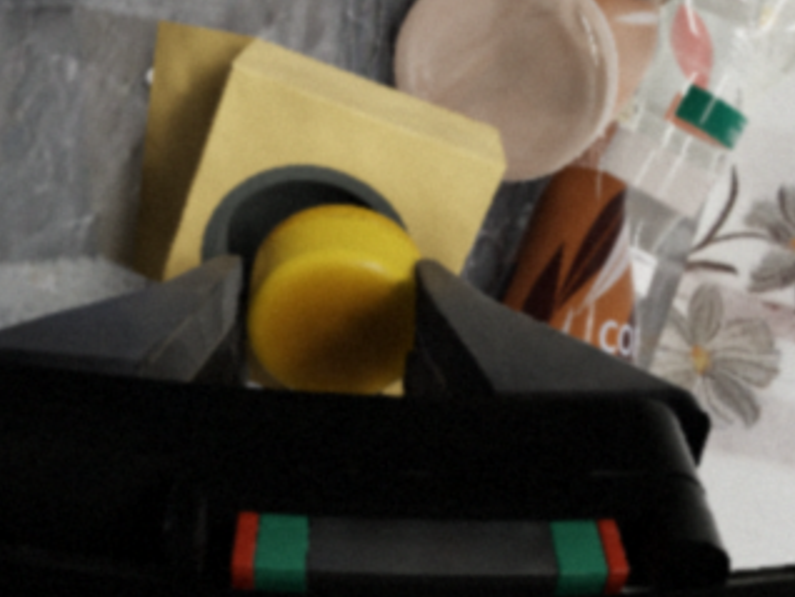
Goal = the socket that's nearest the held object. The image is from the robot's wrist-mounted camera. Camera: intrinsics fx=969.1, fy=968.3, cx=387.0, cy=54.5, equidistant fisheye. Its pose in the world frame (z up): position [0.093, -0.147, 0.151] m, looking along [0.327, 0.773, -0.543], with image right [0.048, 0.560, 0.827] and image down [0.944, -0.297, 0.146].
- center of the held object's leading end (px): (339, 280)
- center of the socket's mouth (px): (306, 267)
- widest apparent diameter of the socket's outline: 186 px
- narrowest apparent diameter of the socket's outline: 166 px
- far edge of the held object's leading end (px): (319, 347)
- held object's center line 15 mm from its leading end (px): (337, 328)
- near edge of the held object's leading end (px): (360, 206)
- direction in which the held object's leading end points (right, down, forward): [-0.03, -0.32, 0.95]
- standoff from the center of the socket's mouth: 3.1 mm
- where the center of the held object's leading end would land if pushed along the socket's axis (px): (340, 273)
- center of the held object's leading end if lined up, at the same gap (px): (304, 274)
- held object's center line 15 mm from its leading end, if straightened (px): (330, 318)
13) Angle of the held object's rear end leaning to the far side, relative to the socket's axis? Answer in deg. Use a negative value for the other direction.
6
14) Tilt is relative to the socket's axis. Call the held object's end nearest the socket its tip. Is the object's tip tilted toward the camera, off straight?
Yes.
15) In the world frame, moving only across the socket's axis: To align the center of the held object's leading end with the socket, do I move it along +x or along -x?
-x
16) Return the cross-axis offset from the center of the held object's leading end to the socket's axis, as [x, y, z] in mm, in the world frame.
[-1.2, -3.0, -5.2]
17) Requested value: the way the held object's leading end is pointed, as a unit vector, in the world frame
[0.01, 0.81, -0.58]
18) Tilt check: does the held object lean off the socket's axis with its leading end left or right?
left
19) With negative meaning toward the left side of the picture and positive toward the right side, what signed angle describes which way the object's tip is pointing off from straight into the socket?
-6°
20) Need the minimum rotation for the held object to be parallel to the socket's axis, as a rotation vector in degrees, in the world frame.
[4, -4, -6]
